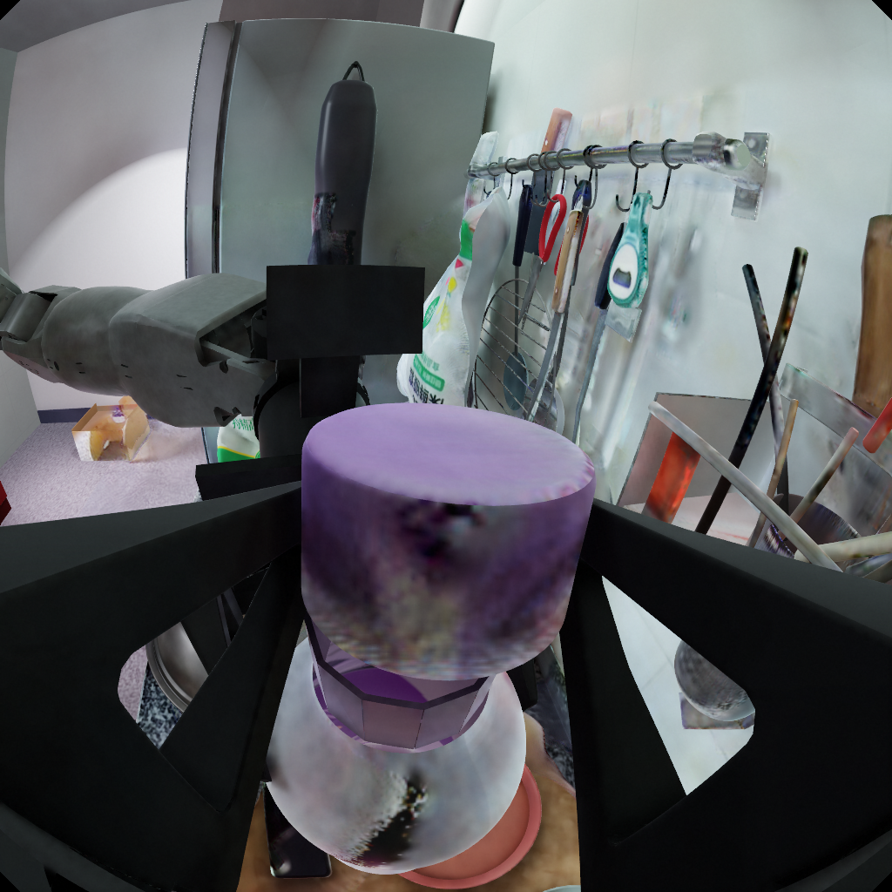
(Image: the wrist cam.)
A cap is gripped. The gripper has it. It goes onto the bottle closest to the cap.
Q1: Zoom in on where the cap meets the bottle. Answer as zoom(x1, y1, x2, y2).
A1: zoom(180, 340, 660, 820)
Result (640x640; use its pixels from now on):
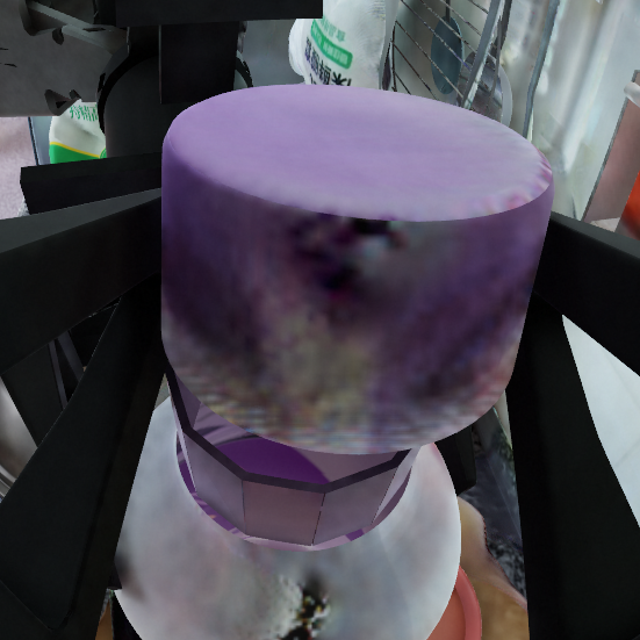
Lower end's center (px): (340, 321)
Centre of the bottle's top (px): (305, 368)
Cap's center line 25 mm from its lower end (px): (360, 152)
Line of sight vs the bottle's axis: 36°
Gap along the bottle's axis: 12.3 mm
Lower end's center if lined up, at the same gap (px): (310, 317)
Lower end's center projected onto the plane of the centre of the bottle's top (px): (331, 372)
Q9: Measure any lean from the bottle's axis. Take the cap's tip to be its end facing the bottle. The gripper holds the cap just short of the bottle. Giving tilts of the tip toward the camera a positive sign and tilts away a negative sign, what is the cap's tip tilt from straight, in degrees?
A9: +13°
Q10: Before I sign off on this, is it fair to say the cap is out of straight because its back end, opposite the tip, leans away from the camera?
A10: Yes
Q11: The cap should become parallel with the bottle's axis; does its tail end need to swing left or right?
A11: Right
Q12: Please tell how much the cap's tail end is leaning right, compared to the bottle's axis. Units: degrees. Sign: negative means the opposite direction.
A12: -2
